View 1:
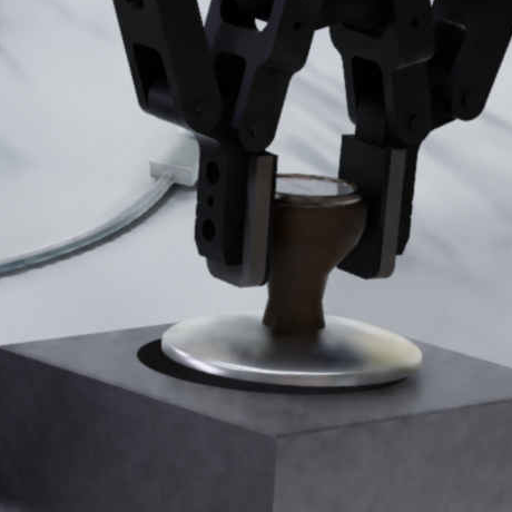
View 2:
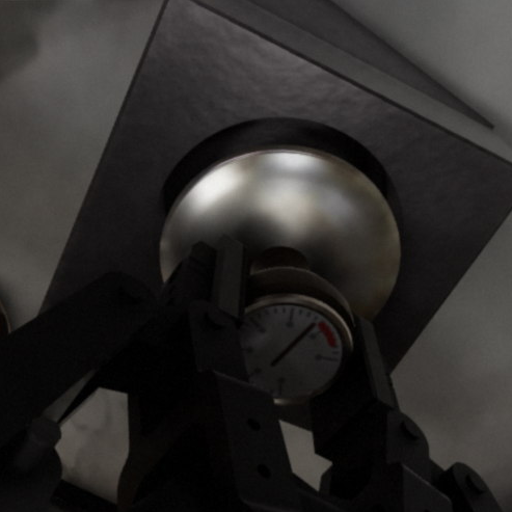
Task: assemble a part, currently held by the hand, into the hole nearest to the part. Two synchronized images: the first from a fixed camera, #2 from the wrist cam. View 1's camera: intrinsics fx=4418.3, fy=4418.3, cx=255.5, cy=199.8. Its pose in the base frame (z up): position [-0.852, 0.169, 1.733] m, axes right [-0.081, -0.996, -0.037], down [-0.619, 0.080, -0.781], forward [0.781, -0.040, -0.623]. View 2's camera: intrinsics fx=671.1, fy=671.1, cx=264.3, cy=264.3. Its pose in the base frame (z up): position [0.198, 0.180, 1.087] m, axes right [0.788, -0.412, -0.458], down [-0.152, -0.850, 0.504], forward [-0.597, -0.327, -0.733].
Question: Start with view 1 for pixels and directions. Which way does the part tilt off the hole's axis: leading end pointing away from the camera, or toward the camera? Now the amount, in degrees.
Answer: 1° away
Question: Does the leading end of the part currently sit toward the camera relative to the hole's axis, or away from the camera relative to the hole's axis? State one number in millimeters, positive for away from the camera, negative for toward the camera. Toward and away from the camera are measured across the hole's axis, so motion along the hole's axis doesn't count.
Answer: -1.2
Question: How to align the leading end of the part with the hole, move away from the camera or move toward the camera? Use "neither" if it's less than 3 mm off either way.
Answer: neither
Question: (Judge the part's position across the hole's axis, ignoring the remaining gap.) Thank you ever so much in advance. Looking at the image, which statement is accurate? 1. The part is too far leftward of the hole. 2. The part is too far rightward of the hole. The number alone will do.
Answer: 2
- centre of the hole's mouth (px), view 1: x=273, y=362
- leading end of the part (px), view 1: x=291, y=354
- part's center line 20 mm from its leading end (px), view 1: x=296, y=284
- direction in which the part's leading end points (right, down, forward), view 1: [-0.07, 0.98, 0.20]
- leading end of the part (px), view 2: x=279, y=258
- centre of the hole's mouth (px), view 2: x=278, y=239
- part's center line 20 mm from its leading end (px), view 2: x=281, y=293
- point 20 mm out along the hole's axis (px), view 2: x=280, y=272
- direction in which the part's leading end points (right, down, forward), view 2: [0.00, -0.49, 0.87]
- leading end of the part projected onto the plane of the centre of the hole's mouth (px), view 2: x=279, y=254
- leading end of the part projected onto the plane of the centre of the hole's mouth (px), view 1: x=290, y=364
